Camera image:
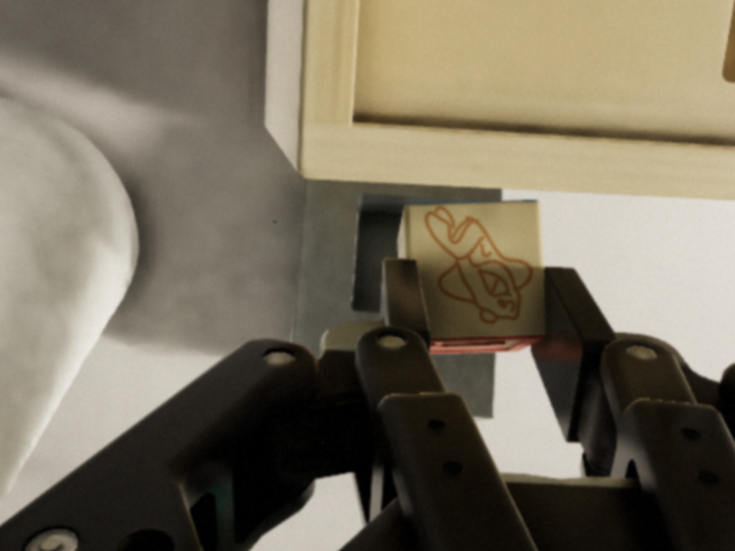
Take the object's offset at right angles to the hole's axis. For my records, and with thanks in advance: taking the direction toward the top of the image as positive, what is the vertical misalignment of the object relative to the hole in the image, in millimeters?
-18.1 mm

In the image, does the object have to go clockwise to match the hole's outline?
Yes.

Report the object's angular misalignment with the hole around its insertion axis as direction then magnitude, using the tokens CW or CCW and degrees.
CCW 5

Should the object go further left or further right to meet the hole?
left

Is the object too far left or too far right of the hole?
right

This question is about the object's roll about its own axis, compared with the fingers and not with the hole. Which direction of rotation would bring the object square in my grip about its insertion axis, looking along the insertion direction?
Clockwise
